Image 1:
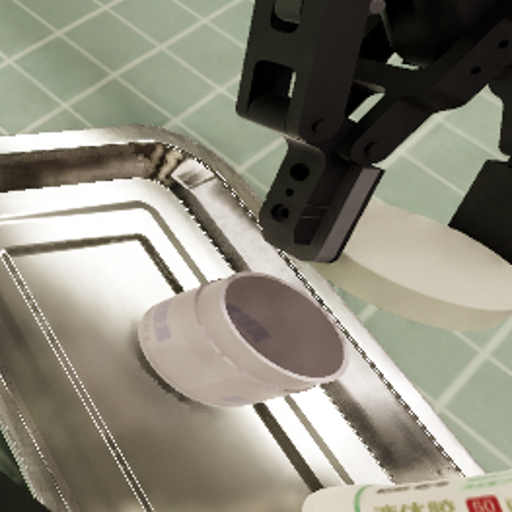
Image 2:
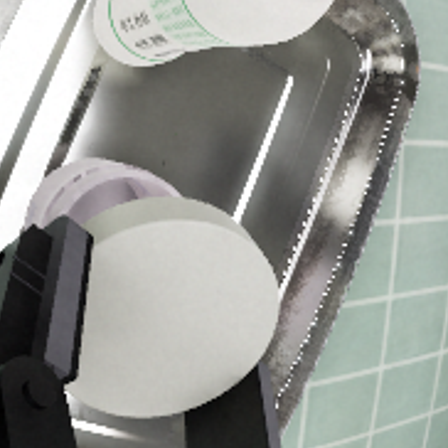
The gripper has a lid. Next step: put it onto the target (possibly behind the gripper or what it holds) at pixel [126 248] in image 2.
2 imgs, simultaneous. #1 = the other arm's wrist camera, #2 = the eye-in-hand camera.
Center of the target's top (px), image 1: (283, 324)
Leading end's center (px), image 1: (388, 270)
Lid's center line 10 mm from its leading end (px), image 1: (410, 251)
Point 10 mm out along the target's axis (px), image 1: (308, 316)
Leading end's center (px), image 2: (153, 301)
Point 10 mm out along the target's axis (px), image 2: (138, 256)
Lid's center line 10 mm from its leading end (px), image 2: (163, 327)
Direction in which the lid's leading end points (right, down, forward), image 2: [-0.21, -0.37, 0.90]
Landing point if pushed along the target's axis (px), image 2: (103, 263)
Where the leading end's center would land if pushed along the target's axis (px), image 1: (281, 308)
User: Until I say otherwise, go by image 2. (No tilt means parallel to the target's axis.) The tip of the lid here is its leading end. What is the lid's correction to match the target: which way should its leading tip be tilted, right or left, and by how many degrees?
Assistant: Left, 8 degrees
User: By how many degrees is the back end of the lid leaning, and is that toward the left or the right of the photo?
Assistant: 8°, toward the left.
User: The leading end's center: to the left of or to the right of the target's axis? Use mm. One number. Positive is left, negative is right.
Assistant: 7
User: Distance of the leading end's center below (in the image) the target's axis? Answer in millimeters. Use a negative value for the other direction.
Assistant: 4
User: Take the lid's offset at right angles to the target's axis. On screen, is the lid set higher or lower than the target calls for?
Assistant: lower
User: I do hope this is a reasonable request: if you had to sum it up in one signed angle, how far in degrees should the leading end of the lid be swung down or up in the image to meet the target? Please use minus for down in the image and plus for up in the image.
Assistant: -17°
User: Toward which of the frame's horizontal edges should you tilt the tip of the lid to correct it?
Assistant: Toward the bottom edge
